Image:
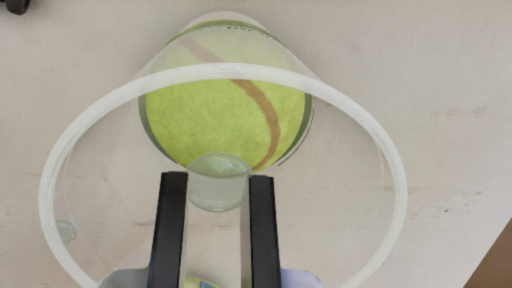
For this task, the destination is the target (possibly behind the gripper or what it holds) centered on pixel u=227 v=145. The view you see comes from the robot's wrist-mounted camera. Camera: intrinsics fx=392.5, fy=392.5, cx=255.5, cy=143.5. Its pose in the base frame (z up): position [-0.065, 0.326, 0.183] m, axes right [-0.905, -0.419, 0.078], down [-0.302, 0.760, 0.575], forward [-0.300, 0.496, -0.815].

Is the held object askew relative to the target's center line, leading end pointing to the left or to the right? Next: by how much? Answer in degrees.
0.0°

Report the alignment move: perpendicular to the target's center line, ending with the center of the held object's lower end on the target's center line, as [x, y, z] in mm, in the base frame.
[-4.7, 3.2, 0.0]

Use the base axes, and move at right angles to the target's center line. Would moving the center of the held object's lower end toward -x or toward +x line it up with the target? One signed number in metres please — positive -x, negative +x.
0.0047

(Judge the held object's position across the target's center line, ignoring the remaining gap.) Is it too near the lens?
Yes

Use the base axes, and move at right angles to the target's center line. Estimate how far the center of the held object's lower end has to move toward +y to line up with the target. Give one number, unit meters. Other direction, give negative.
0.0032

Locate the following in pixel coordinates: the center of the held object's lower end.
(218,176)

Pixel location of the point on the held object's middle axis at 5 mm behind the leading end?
(218,188)

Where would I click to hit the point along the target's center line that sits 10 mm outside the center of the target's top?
(228,163)

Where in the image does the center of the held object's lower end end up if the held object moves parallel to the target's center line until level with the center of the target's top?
(218,134)
